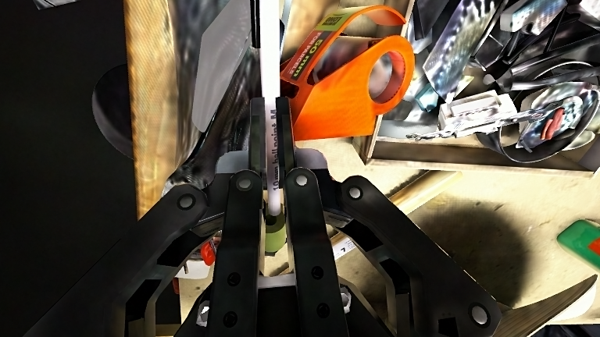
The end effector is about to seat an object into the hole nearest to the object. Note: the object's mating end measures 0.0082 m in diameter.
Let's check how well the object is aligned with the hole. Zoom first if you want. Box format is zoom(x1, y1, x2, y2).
zoom(230, 160, 330, 260)
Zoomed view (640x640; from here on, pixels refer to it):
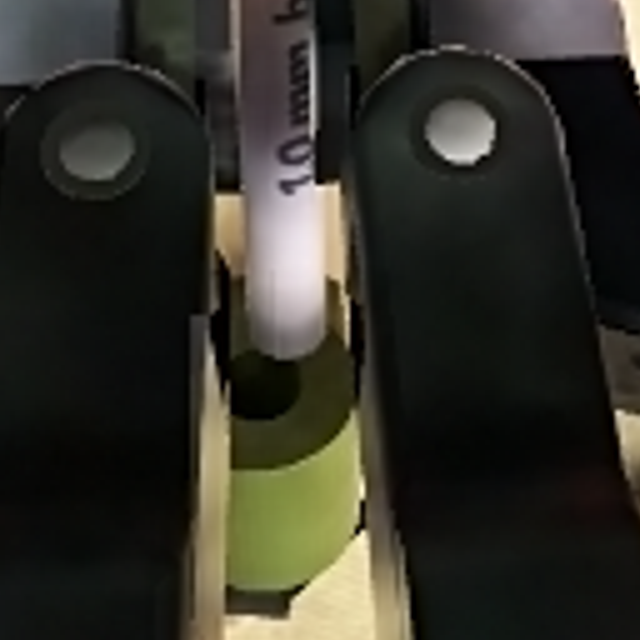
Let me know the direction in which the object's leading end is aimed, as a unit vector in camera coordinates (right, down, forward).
[-0.05, 0.78, 0.63]
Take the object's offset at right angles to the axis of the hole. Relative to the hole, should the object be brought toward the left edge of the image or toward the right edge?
It should be brought toward the left edge.
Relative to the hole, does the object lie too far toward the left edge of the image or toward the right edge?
It lies too far toward the right edge.
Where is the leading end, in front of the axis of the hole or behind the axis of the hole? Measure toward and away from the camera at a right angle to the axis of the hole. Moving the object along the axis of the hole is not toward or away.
In front
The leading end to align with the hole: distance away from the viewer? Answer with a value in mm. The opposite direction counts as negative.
+3.6
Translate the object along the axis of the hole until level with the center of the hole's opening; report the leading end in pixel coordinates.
(292, 407)
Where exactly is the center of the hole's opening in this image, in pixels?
(259, 384)
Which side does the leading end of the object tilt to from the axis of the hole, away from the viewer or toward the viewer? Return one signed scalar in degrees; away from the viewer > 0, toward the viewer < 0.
-3.7
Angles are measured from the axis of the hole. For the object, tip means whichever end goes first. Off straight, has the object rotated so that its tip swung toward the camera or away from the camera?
Toward the camera
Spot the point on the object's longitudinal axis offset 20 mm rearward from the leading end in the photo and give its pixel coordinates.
(283, 196)
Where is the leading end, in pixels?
(287, 331)
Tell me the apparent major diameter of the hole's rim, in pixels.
87
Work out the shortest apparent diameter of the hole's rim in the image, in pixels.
72
